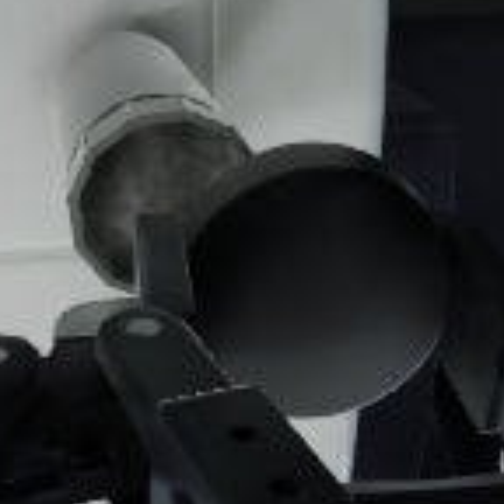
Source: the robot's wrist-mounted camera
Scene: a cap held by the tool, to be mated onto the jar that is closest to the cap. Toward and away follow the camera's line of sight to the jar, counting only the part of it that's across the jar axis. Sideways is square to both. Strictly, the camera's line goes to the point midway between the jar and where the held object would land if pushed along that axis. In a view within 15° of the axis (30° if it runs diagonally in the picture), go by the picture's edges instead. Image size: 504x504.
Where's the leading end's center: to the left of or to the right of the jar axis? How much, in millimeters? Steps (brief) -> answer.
Leading end at (305, 267), jar at (170, 209)
Gap along the axis ≈ 28.5 mm
Pushed straight on, it lands at (264, 209)
Its miss has a component of 82.2 px to the right
Scale that way ≈ 5.16 px/mm
Offset = 82.2 / 5.16 = 15.9 mm
Answer: right, 15.9 mm
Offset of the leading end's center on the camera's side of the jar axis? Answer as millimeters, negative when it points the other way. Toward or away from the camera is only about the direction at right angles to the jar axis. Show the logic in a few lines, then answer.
Leading end at (305, 267), jar at (170, 209)
Gap along the axis ≈ 28.5 mm
Pushed straight on, it lands at (264, 209)
Its miss has a component of 46.8 px further from the camera
Scale that way ≈ 4.75 px/mm
Offset = 46.8 / 4.75 = 9.9 mm
Answer: -9.9
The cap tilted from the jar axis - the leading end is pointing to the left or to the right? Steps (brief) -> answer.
Leading end at (305, 267)
10 mm back along its center line: (315, 295)
If it were straight, that would be at (322, 292)
The difference has a component of 7.1 px to the left
At about 6.21 px/mm, that's 7.1 / 6.21 = 1.1 mm
Its rear end leans asin(1.1 / 10) = 6° that way, so its leading end points to the right
Answer: right
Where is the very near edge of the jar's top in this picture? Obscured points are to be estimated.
(118, 124)
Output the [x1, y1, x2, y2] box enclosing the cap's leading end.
[172, 140, 432, 380]
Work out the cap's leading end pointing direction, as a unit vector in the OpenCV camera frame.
[0.04, -0.44, 0.90]
